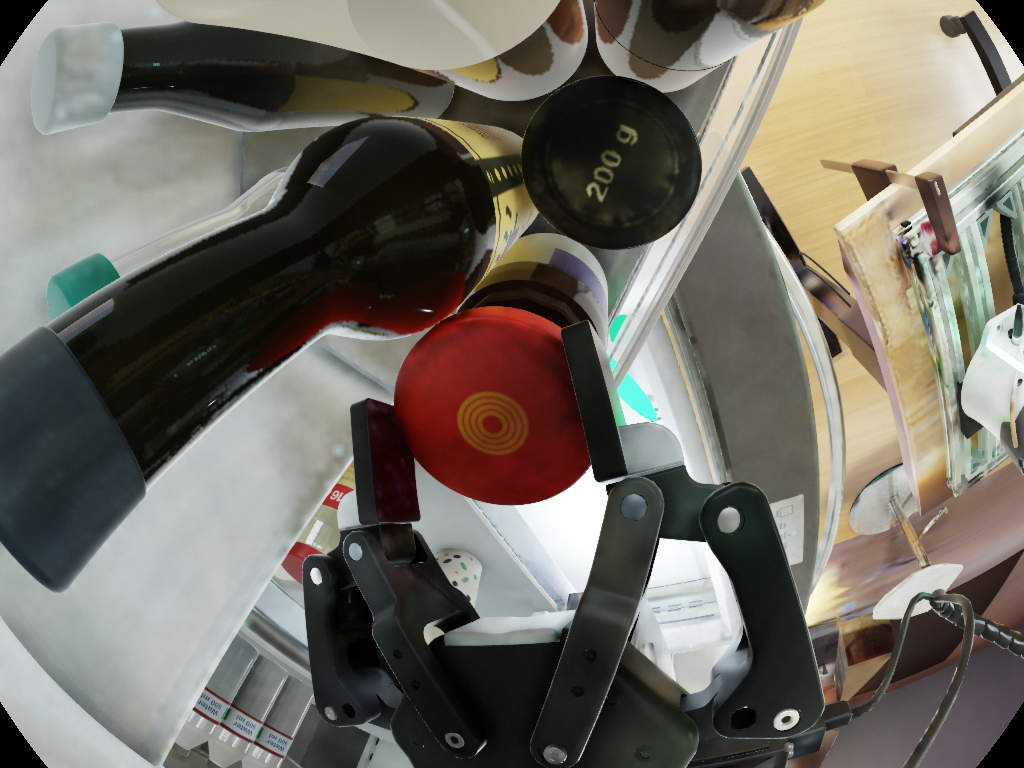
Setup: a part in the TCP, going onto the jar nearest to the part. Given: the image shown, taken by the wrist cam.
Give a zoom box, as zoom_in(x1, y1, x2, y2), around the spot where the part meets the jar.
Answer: zoom_in(310, 160, 720, 570)
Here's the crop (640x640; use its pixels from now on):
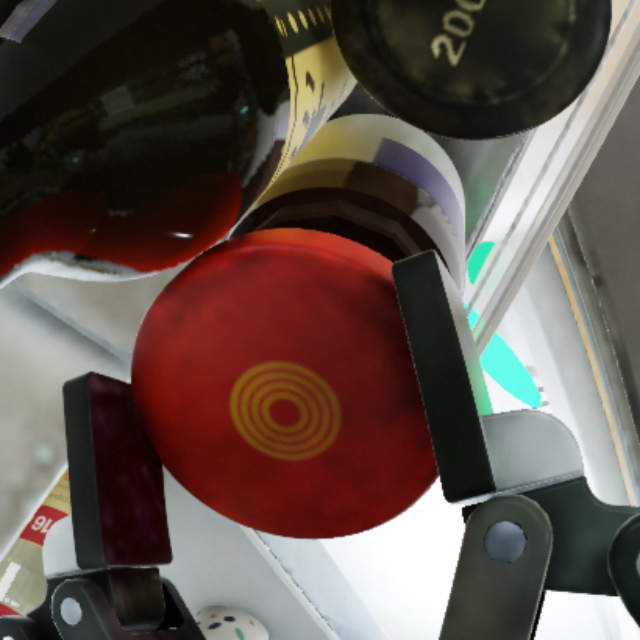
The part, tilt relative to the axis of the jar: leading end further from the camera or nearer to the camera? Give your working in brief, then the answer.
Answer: Leading end at (297, 385)
10 mm back along its center line: (285, 410)
If it were straight, that would be at (284, 415)
The difference has a component of 4.9 px nearer to the camera
At about 4.09 px/mm, that's 4.9 / 4.09 = 1.2 mm
Its back end leans asin(1.2 / 10) = 7° that way, so its leading end points further from the camera
So: further
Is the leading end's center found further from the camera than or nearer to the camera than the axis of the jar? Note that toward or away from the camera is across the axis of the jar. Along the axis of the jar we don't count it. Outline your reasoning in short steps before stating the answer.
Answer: Leading end at (297, 385), jar at (326, 317)
Gap along the axis ≈ 37.5 mm
Pushed straight on, it lands at (334, 299)
Its miss has a component of 19.6 px nearer to the camera
Scale that way ≈ 3.46 px/mm
Offset = 19.6 / 3.46 = 5.7 mm
So: nearer
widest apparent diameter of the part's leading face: 318 px
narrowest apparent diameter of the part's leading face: 275 px
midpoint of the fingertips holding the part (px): (248, 309)
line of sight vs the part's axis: 31°
